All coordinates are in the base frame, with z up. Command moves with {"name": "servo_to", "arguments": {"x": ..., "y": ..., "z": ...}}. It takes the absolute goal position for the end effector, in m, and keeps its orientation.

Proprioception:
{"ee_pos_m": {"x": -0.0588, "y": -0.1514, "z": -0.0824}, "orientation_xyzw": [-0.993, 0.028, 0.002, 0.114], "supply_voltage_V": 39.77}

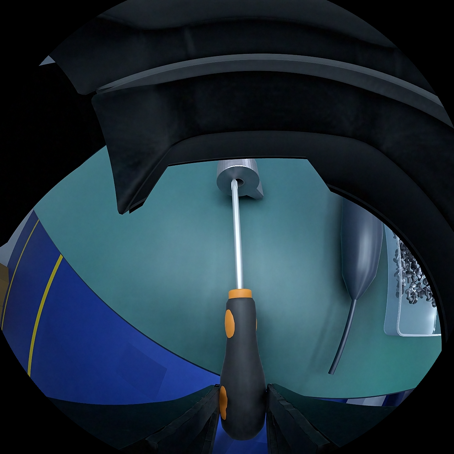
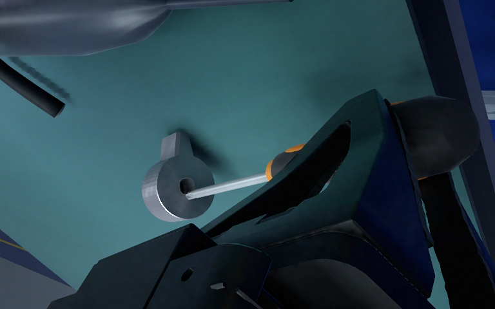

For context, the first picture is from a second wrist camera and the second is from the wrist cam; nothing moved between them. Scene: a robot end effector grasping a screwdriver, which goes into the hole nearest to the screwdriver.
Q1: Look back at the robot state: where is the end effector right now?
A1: {"x": -0.0588, "y": -0.1514, "z": -0.0824}
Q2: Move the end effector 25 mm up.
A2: {"name": "servo_to", "arguments": {"x": -0.0588, "y": -0.1514, "z": -0.0574}}
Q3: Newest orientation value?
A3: [-0.993, 0.028, 0.002, 0.114]
